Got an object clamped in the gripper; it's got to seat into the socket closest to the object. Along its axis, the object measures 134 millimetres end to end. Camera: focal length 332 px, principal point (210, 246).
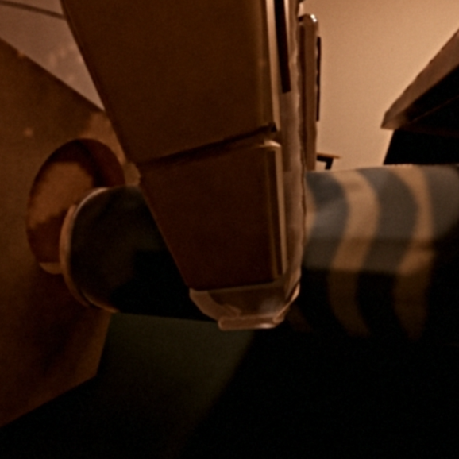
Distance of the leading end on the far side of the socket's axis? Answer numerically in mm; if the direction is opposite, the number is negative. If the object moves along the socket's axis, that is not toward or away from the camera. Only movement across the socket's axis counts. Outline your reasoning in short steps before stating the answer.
Leading end at (105, 248), socket at (85, 210)
Gap along the axis ≈ 6.8 mm
Pushed straight in, it lands at (92, 244)
Its miss has a component of 17.7 px farther from the camera
Scale that way ≈ 1.55 px/mm
Offset = 17.7 / 1.55 = 11.4 mm
Final answer: 11.4
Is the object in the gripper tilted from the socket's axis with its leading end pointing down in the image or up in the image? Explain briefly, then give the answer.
Leading end at (105, 248)
50 mm back along its center line: (216, 250)
If it were straight, that would be at (214, 282)
The difference has a component of 31.3 px up in the image
At about 2.66 px/mm, that's 31.3 / 2.66 = 11.8 mm
Its back end leans asin(11.8 / 50) = 14° that way, so its leading end points down in the image
Final answer: down
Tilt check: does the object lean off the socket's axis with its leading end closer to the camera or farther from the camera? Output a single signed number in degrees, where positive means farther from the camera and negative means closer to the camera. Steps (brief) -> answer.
If it were straight, the object would be seen about 56° from end-on
It's seen about 52° from end-on
Its back end leans 56 - 52 = 4° closer to the camera, so its leading end points farther from the camera
Final answer: 4
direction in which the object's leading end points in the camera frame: [-0.93, -0.01, 0.36]
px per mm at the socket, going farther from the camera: 1.7
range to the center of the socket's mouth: 14.3 cm
